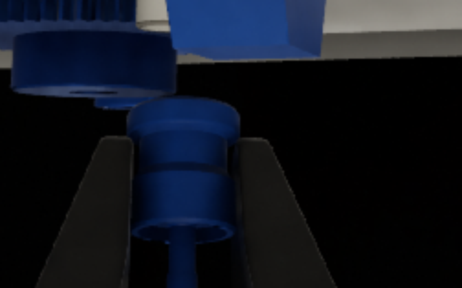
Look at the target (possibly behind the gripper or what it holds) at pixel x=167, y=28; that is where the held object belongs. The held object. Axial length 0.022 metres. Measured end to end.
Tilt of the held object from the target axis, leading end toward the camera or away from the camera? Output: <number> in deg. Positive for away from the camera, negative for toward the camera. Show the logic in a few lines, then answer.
If it were straight, the held object would be seen about 87° from end-on
It's seen about 72° from end-on
Its rear end leans 87 - 72 = 15° toward the camera, so its leading end points away from the camera
=> +15
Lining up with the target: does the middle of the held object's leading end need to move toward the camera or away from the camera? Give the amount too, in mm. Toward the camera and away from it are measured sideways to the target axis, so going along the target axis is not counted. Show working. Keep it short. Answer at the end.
Leading end at (183, 113), target at (167, 28)
Gap along the axis ≈ 10.9 mm
Pushed straight on, it lands at (184, 29)
Its miss has a component of 0.4 px away from the camera
Scale that way ≈ 0.99 px/mm
Offset = 0.4 / 0.99 = 0.4 mm
=> 0.4 mm toward
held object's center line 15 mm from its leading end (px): (182, 232)
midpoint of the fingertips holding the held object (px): (190, 144)
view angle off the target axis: 83°
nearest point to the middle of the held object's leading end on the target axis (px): (166, 113)
